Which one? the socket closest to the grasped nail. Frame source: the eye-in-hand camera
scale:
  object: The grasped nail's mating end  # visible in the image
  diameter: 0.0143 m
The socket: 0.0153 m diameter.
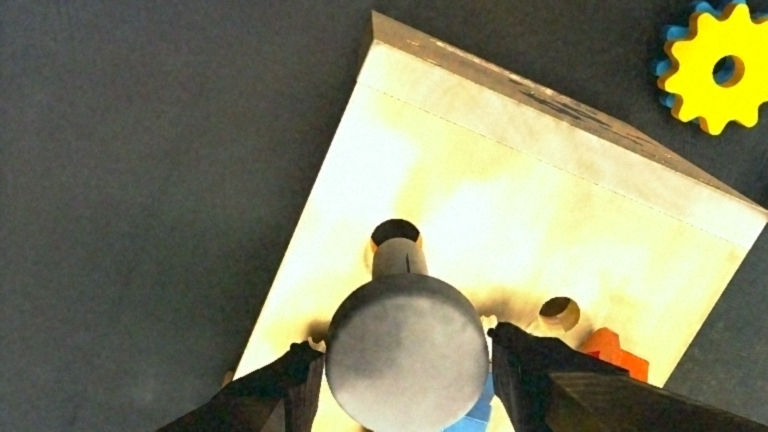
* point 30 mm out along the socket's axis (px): (400, 286)
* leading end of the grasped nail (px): (399, 262)
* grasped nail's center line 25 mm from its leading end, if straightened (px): (402, 303)
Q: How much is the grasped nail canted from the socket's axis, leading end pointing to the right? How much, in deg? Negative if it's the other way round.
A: 0
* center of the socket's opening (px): (396, 243)
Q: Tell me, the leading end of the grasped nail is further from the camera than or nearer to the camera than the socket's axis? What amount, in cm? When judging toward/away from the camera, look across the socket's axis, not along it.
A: 0.23 cm nearer
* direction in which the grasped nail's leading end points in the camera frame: [-0.01, -0.32, 0.95]
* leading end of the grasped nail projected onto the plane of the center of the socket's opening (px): (396, 236)
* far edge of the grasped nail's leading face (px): (401, 286)
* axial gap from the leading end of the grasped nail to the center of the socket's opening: 1.94 cm
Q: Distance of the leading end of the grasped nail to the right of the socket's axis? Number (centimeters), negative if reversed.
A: 0.03
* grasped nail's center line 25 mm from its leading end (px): (402, 303)
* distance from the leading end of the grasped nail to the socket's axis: 0.23 cm
